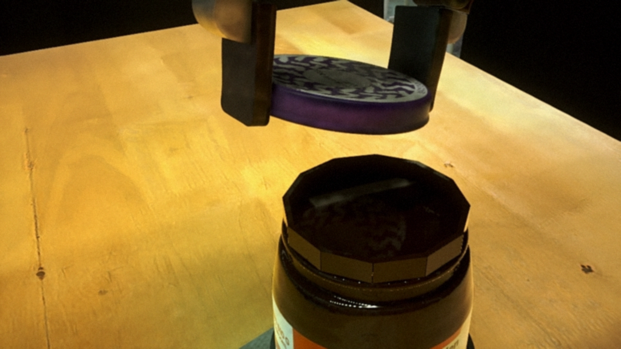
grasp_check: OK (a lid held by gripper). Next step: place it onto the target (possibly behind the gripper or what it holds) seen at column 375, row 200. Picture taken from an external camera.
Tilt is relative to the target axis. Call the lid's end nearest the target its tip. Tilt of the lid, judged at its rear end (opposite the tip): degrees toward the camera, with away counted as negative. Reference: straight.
-11°

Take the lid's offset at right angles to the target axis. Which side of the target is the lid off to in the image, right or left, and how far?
Left, 14.6 mm

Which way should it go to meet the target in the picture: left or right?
Right

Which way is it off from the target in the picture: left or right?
Left

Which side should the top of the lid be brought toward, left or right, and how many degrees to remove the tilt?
Left, 9°

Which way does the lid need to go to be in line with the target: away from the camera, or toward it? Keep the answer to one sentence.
It needs to go toward the camera.

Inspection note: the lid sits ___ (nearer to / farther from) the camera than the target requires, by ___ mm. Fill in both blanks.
Farther from, 30.4 mm

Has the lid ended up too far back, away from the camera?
Yes
